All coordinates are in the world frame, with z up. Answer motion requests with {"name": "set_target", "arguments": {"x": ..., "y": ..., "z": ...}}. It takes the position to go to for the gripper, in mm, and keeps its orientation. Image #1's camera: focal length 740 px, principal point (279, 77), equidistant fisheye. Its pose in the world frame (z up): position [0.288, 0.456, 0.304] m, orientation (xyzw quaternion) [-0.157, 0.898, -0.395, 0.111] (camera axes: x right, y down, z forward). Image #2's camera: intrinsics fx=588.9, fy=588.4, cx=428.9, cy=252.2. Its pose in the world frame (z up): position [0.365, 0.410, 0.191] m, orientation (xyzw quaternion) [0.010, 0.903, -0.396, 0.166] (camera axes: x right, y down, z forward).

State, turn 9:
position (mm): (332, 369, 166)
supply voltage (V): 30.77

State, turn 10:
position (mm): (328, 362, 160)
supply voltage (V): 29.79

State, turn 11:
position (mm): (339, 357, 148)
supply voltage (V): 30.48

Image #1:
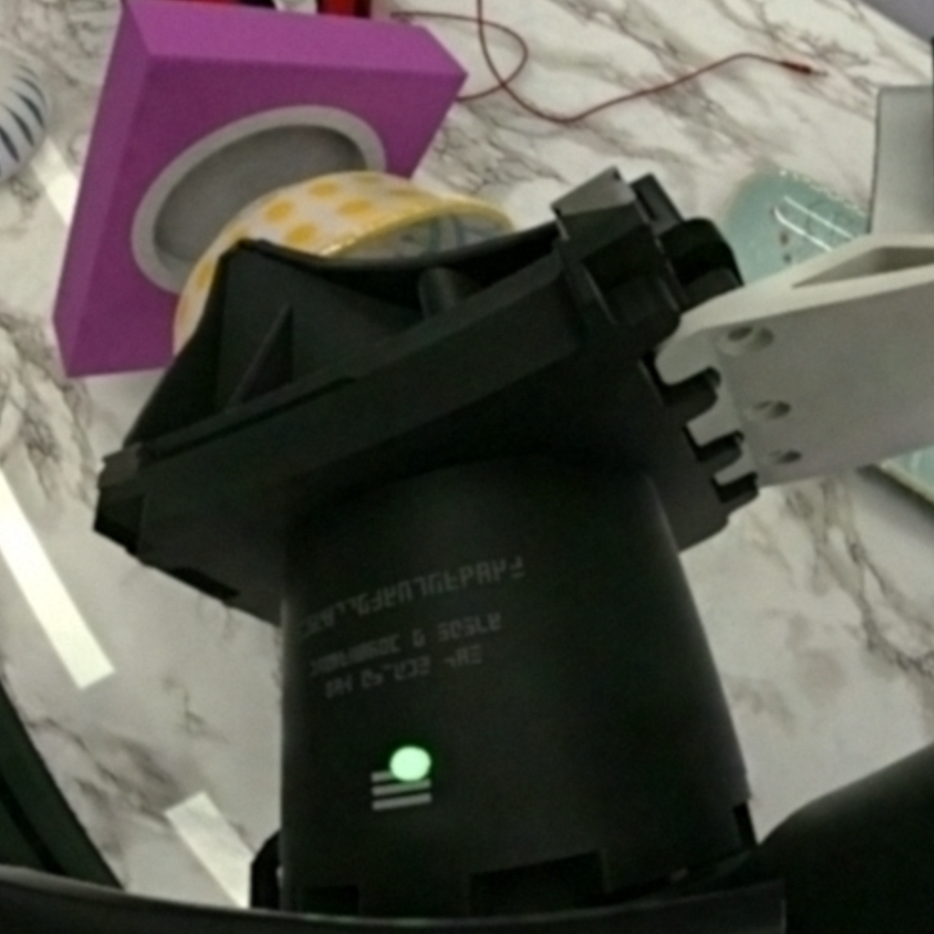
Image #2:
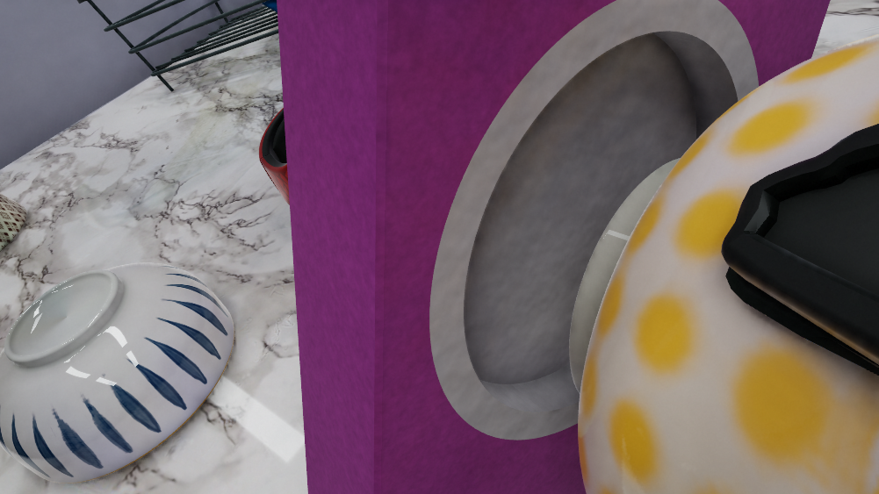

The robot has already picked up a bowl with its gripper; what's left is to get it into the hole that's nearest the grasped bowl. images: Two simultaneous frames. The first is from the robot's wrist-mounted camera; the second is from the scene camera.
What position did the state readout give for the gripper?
(339, 357, 148)
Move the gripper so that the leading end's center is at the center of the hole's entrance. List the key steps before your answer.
Now at (339, 357, 148)
Move by (5, -1, 12)
x: 339 + 5 = 344
y: 357 - 1 = 356
z: 148 + 12 = 160
=> {"name": "set_target", "arguments": {"x": 344, "y": 356, "z": 160}}
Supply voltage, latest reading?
30.48 V
